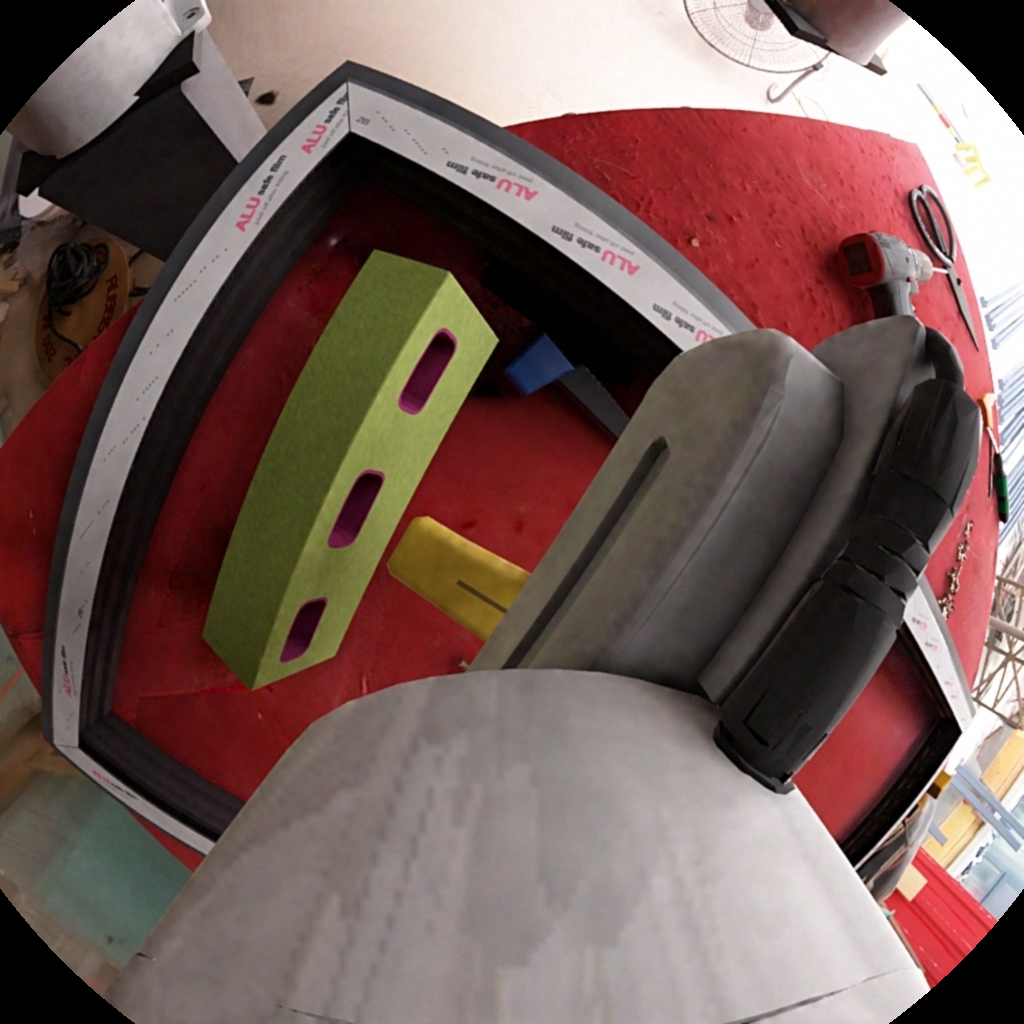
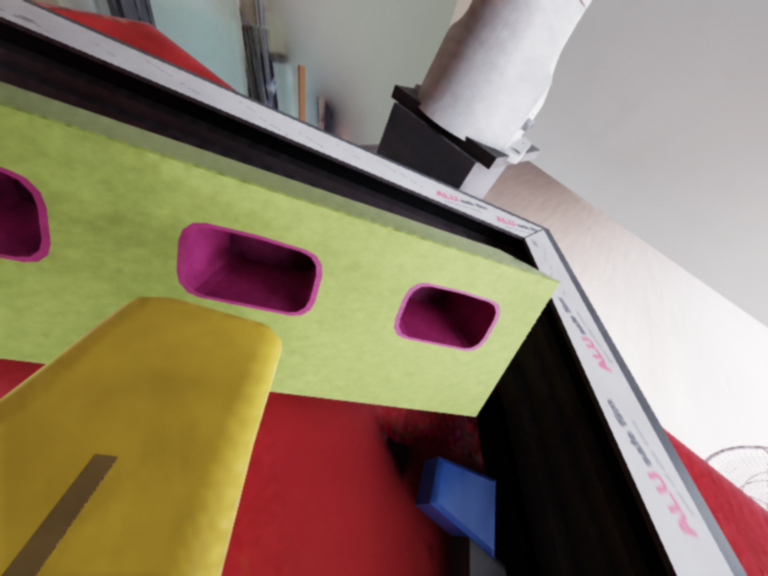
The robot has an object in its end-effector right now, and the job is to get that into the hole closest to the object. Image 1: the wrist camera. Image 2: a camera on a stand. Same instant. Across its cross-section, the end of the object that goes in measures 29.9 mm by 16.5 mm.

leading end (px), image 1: [402, 540]
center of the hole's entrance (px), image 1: [356, 509]
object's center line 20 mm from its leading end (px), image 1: [444, 568]
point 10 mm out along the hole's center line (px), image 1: [373, 522]
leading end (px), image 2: [216, 328]
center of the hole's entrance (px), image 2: [252, 273]
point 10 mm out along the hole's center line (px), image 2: [241, 287]
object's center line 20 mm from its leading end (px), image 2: [152, 424]
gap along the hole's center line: 24.2 mm
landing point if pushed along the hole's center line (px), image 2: [250, 281]
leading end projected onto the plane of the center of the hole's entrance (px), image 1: [359, 510]

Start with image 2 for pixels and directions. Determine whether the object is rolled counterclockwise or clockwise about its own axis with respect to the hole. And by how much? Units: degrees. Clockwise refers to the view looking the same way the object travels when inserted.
6° clockwise

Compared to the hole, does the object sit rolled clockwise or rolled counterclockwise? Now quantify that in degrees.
6° clockwise

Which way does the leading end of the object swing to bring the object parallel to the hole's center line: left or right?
left

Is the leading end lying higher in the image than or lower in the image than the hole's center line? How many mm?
2.4 mm lower

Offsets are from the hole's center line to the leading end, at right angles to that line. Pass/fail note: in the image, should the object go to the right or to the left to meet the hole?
To the right

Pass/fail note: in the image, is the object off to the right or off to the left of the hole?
Off to the left

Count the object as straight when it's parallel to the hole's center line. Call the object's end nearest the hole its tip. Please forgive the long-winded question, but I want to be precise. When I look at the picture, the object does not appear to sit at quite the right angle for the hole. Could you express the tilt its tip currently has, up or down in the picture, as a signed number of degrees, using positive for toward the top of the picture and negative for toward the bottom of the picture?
+10°

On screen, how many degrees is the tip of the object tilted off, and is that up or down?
10°, up
